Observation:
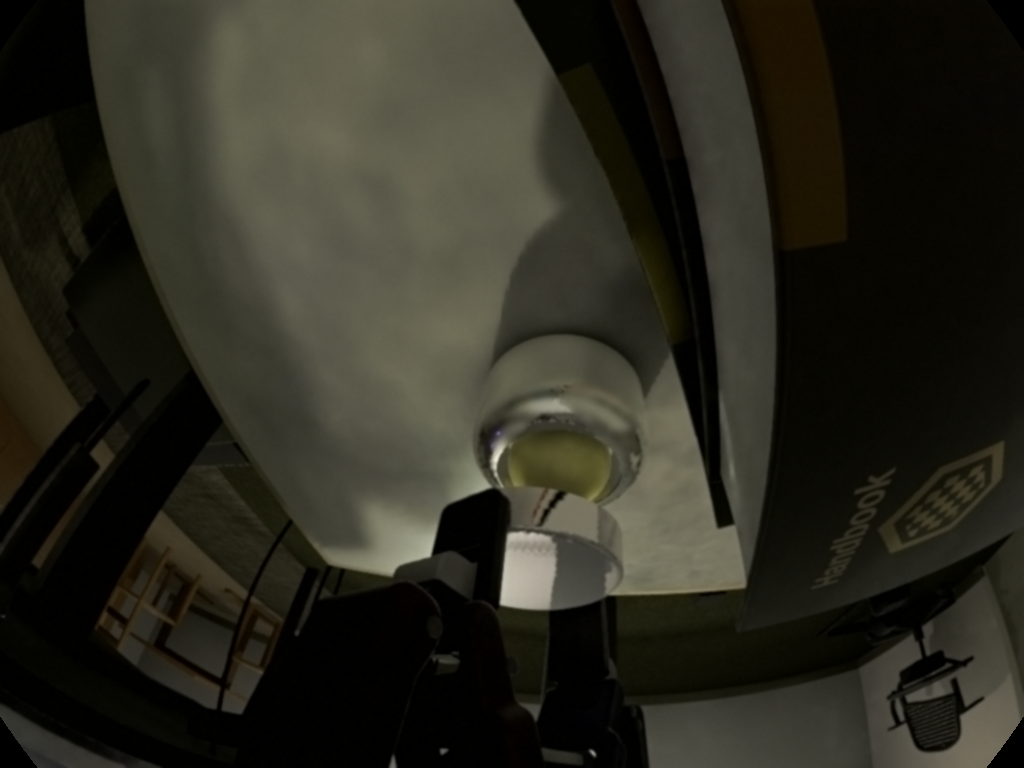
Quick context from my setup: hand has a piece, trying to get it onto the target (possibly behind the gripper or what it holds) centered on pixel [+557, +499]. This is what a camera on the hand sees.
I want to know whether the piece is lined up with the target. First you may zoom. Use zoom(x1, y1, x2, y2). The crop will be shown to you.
zoom(340, 400, 610, 670)
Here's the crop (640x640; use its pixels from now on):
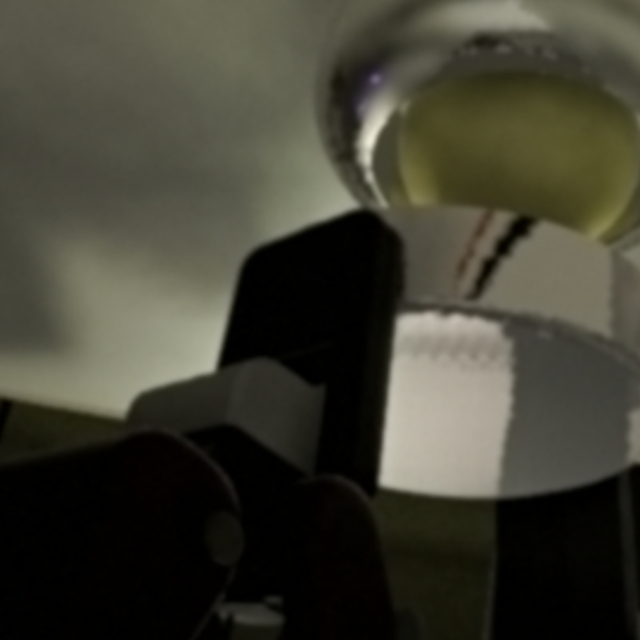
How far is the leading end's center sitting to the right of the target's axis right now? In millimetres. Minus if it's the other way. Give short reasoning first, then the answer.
Leading end at (454, 332), target at (514, 235)
Gap along the axis ≈ 19.1 mm
Pushed straight on, it lands at (466, 231)
Its miss has a component of 48.5 px to the left
Scale that way ≈ 6.22 px/mm
Offset = 48.5 / 6.22 = 7.8 mm
Answer: -7.8
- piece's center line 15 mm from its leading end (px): (445, 421)
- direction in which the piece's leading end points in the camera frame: [0.12, -0.62, 0.78]
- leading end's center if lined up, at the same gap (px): (507, 336)
